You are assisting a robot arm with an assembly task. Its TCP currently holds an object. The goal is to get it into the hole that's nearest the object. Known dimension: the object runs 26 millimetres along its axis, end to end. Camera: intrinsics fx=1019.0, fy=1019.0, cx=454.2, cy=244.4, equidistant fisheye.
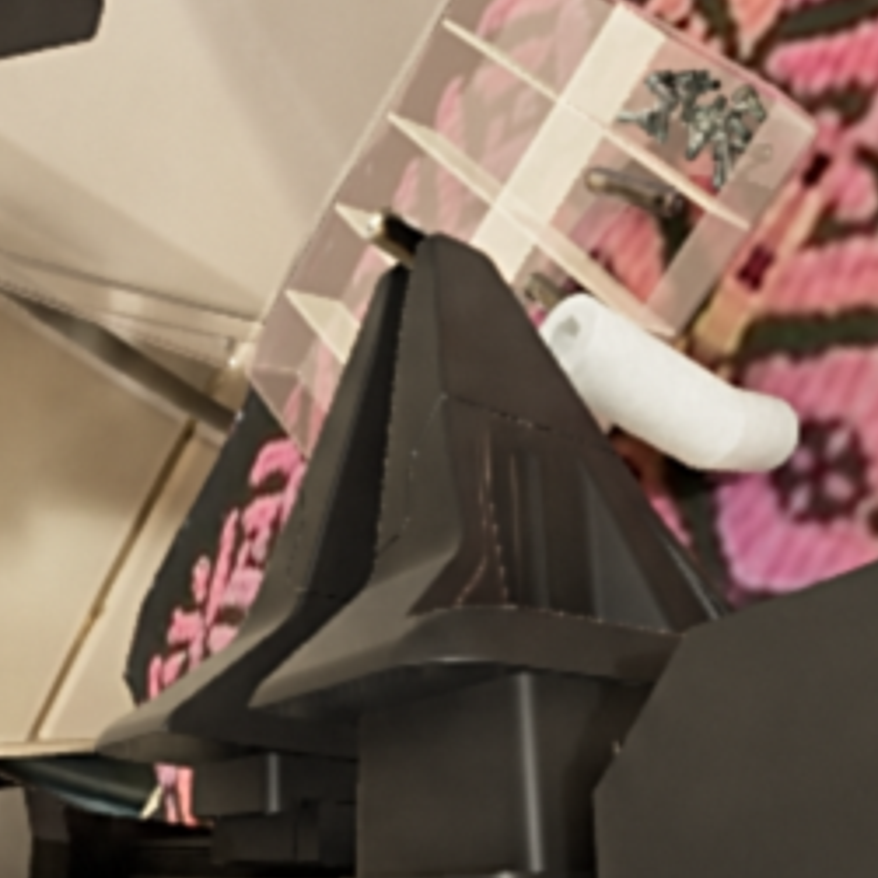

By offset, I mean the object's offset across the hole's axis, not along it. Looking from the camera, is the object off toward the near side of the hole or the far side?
Near side
